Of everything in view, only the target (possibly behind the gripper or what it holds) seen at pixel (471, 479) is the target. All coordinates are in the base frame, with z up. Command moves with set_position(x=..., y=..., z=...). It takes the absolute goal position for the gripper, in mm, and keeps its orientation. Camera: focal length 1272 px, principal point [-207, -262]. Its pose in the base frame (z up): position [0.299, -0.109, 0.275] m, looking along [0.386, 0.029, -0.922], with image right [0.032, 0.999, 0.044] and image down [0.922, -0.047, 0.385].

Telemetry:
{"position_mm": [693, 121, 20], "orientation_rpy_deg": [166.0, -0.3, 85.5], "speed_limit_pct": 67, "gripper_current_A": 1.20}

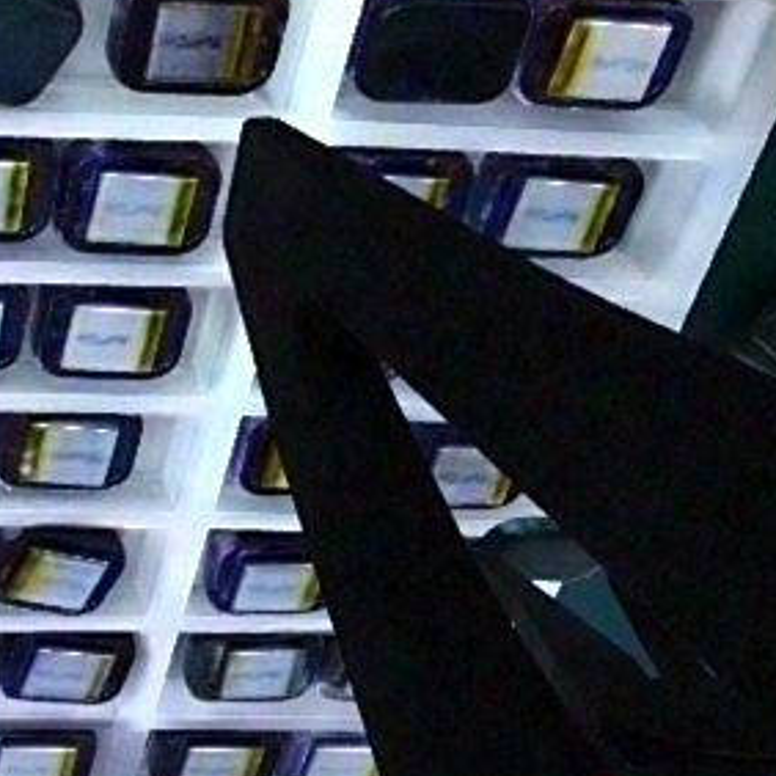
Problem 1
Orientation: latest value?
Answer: [166.0, -0.3, 85.5]
